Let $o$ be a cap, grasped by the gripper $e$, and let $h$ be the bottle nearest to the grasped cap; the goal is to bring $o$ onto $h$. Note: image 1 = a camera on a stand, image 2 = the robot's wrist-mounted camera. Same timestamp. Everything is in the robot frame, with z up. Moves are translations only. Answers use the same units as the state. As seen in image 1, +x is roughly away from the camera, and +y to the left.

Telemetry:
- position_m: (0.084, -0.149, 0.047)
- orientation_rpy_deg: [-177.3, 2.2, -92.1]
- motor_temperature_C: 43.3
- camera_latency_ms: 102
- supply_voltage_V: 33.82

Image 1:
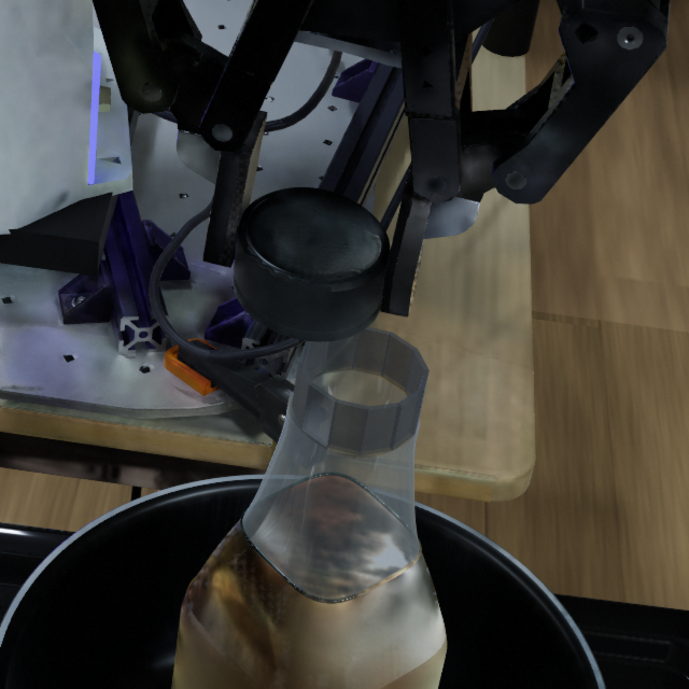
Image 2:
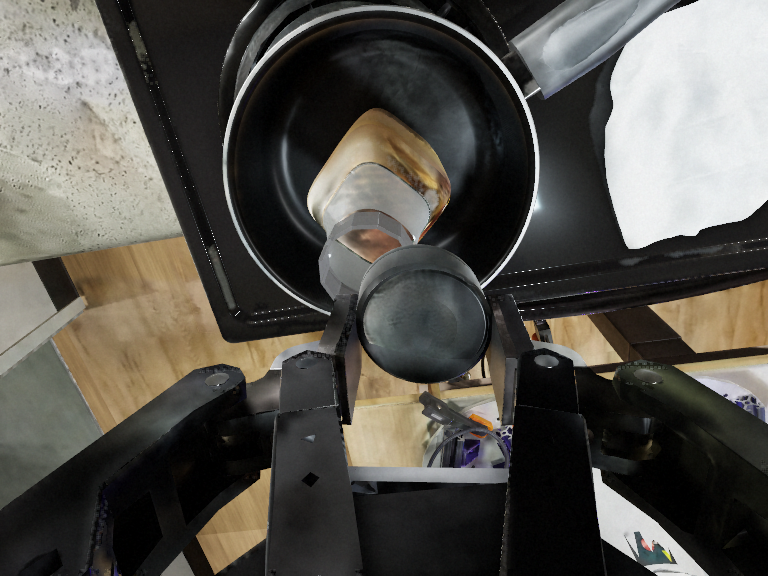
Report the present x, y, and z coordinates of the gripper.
(0.084, -0.149, 0.047)
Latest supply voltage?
33.82 V
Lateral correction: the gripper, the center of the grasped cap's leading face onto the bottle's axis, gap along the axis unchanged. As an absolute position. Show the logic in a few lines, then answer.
Now at (0.084, -0.149, 0.047)
Move by (-0.004, -0.018, 0.000)
x: 0.084 - 0.004 = 0.080
y: -0.149 - 0.018 = -0.167
z: 0.047 + 0.000 = 0.047
Answer: (0.080, -0.167, 0.047)
